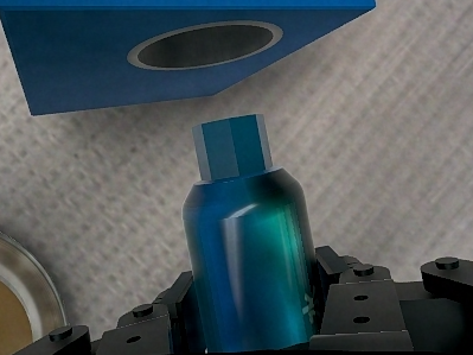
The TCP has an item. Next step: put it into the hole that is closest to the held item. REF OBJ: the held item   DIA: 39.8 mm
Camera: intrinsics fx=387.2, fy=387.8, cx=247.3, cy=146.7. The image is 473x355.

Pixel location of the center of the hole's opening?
[206, 49]
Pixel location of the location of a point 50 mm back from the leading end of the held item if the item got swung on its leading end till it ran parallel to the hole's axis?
[256, 273]
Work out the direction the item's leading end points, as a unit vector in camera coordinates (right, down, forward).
[-0.18, -0.98, -0.01]
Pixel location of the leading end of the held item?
[227, 120]
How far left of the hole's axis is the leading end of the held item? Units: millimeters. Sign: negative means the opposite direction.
-2
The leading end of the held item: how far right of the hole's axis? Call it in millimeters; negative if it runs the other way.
2
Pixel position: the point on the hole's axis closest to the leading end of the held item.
[220, 122]
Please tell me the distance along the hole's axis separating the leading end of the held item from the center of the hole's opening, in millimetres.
24 mm
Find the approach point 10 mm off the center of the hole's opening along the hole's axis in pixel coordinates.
[212, 80]
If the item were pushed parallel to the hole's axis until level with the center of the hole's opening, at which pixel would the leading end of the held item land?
[214, 48]
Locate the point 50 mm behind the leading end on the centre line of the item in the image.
[256, 273]
